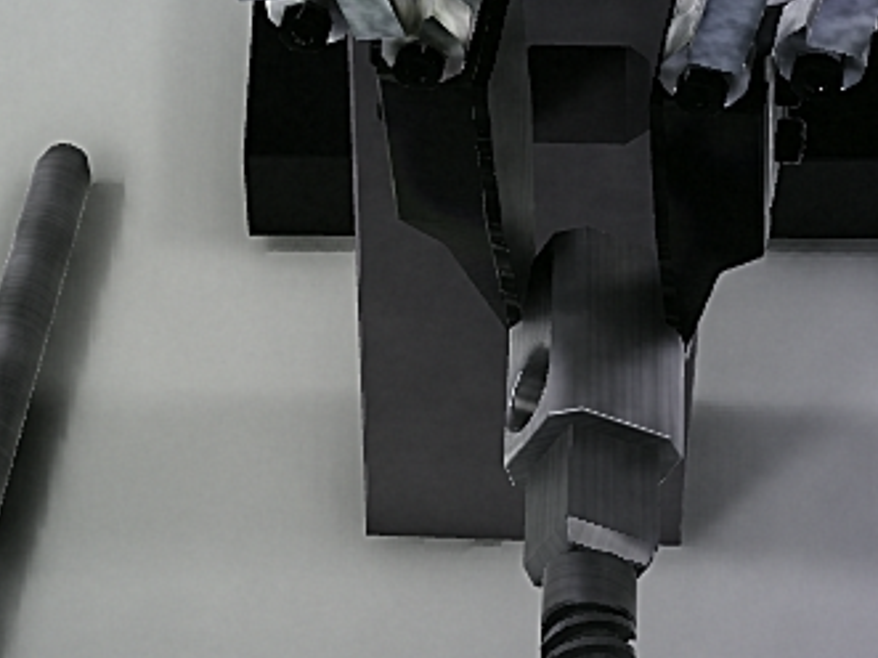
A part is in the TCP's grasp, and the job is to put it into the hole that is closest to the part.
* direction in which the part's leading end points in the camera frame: [0.10, -0.74, 0.66]
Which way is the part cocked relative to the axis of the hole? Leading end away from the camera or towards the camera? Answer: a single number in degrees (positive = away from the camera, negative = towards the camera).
0
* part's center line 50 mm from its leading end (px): (589, 609)
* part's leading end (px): (597, 280)
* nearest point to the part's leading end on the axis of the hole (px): (577, 279)
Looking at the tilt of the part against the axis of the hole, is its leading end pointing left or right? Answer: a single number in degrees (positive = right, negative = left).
1
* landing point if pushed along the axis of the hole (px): (598, 95)
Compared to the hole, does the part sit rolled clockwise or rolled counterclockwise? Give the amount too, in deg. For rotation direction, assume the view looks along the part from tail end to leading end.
clockwise, 25°
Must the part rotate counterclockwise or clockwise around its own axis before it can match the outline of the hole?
counterclockwise
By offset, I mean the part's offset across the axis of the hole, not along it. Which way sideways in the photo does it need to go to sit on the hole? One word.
left
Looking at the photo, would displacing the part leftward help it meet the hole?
Yes
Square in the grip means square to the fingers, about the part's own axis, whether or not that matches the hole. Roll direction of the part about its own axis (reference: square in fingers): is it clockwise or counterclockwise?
clockwise
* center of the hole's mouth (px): (579, 95)
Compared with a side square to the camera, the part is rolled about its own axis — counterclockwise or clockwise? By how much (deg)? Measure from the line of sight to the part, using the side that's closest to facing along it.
clockwise, 26°
